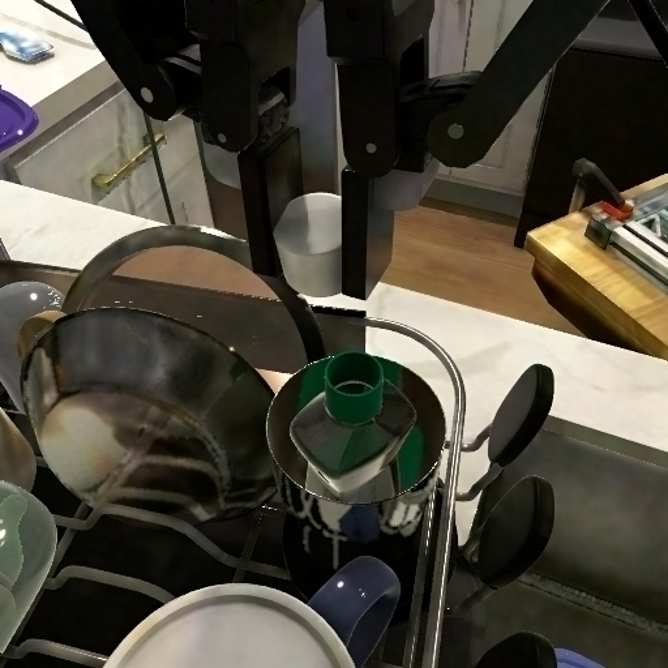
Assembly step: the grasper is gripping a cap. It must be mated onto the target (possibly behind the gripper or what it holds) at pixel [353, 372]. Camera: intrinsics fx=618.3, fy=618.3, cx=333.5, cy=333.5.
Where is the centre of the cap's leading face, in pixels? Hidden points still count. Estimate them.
[323, 265]
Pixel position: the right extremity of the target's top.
[383, 372]
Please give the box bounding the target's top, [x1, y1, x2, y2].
[324, 350, 383, 396]
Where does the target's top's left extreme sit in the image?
[324, 373]
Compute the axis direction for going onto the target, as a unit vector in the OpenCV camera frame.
[0.02, 0.68, 0.73]
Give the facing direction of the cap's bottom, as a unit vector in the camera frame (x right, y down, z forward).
[0.11, 0.54, 0.83]
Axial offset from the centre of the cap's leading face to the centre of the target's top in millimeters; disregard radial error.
46 mm
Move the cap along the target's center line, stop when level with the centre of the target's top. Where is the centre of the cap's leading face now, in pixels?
[328, 368]
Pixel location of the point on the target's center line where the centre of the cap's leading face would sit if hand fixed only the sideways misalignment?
[353, 269]
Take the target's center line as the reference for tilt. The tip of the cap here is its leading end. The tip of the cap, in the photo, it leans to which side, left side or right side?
right
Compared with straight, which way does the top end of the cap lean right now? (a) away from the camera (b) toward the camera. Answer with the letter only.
b
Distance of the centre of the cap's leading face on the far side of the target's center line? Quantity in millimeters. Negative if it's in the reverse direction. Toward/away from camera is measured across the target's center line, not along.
2
